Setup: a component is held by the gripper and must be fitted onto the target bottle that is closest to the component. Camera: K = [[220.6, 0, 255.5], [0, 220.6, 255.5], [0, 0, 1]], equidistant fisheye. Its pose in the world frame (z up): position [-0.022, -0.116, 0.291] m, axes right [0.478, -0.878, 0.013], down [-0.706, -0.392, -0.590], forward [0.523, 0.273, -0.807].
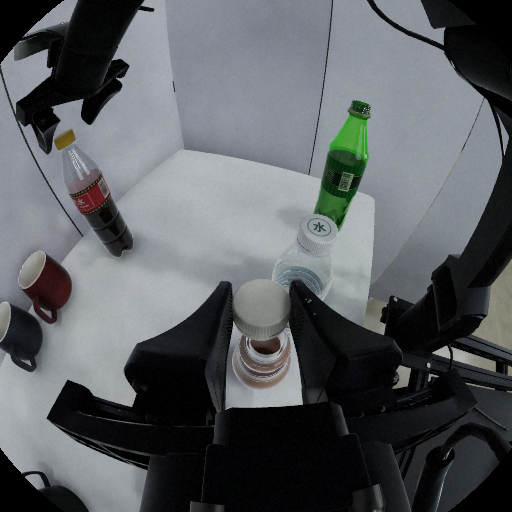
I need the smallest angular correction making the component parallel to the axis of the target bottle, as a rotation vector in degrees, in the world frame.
[5, -8, 0]

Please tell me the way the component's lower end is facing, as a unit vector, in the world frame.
[-0.15, -0.09, -0.98]

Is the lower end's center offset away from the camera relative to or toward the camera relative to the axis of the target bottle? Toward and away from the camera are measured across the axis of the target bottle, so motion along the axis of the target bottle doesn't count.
Away

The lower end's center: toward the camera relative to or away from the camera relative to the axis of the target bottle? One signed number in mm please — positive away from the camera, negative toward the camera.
9.6

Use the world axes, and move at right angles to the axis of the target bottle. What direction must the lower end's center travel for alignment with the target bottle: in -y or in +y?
-y

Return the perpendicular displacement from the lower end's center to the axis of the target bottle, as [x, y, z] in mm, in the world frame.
[-7.2, -8.3, 0.0]

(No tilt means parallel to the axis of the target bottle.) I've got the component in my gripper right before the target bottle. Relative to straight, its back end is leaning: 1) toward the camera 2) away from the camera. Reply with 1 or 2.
2

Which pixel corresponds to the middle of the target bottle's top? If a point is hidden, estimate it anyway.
(266, 337)

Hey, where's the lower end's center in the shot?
(261, 315)

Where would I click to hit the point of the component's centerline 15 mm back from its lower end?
(261, 301)

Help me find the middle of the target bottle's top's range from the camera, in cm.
13.6 cm

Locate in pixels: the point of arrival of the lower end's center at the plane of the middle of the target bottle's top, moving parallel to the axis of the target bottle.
(260, 321)

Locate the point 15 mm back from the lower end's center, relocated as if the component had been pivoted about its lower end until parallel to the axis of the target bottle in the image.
(261, 305)
